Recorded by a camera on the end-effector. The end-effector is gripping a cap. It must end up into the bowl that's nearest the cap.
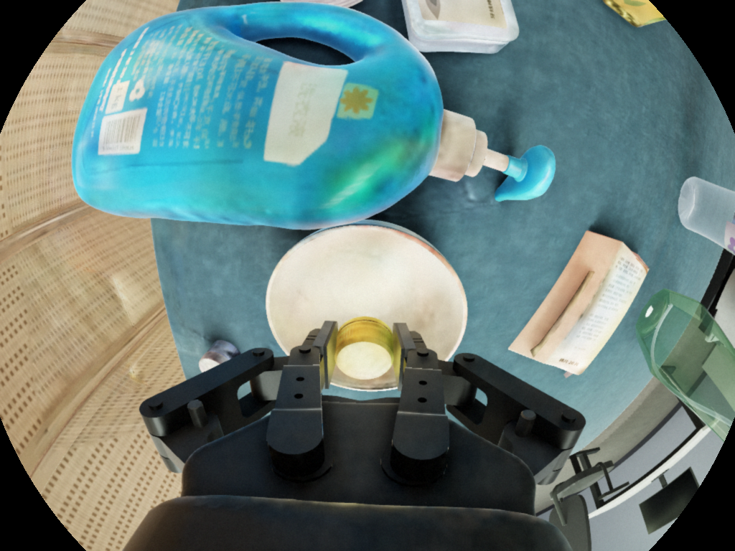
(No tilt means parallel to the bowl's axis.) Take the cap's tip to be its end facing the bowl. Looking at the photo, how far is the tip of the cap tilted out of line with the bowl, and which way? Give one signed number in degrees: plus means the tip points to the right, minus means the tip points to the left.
-4°
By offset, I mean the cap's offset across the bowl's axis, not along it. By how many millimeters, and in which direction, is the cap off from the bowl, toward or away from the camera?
7.4 mm away from the camera
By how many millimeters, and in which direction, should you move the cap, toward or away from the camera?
7.4 mm toward the camera
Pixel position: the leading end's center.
(364, 338)
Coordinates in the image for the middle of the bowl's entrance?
(363, 326)
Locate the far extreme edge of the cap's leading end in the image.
(362, 358)
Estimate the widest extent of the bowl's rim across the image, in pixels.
195 px
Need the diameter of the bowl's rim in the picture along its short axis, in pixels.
158 px
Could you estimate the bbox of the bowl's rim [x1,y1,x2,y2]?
[269, 229, 463, 389]
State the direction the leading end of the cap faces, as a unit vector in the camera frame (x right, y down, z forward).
[0.01, -0.46, 0.89]
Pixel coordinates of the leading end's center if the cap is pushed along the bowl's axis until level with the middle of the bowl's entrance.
(365, 336)
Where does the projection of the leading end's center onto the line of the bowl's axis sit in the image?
(363, 328)
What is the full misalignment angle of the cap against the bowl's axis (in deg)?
4°
